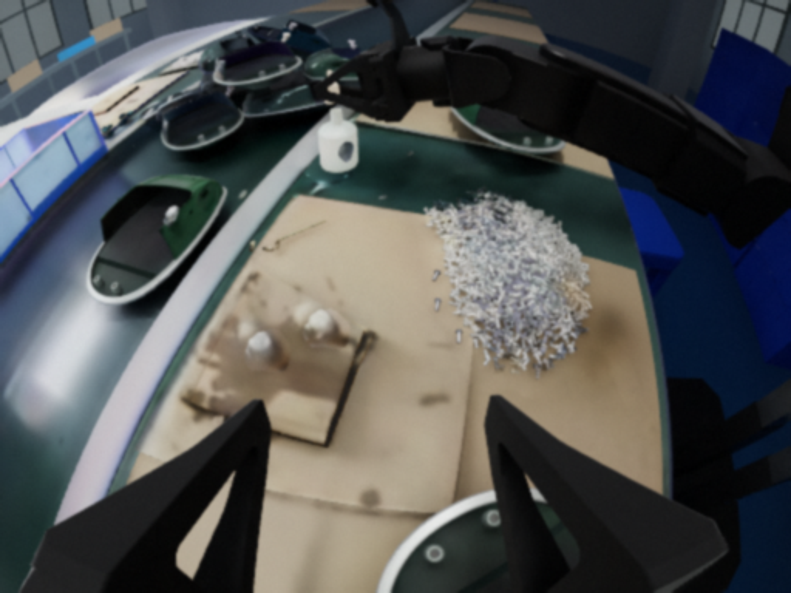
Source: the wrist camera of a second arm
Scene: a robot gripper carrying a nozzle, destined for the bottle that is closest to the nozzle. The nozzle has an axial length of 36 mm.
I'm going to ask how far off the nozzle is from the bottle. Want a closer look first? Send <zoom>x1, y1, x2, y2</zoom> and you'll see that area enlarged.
<zoom>260, 0, 420, 160</zoom>
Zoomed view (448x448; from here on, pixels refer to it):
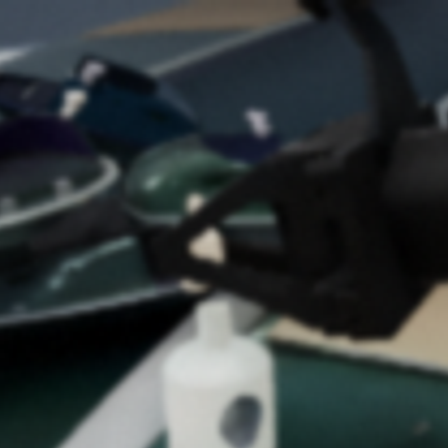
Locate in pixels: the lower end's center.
[204, 282]
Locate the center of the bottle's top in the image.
[213, 307]
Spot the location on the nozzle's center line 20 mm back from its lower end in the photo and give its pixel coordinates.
[197, 236]
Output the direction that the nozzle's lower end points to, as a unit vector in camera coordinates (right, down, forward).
[0.04, 0.62, 0.79]
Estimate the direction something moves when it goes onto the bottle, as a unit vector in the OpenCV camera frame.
[-0.02, 0.61, 0.79]
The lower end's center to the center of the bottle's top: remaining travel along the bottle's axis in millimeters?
12 mm
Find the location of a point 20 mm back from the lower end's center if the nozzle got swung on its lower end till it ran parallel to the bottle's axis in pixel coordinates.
[200, 236]
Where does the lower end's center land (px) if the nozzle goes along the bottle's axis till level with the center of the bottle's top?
[206, 308]
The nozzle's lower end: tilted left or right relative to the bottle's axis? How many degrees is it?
3.2 degrees right
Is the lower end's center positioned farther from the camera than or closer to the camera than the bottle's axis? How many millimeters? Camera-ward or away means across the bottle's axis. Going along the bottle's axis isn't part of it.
Can't tell exactly from this view: probably between 7 mm closer and 13 mm farther. I'd look again from closer, or from another side.
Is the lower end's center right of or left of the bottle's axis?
left
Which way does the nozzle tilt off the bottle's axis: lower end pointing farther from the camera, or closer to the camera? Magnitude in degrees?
0.9 degrees closer
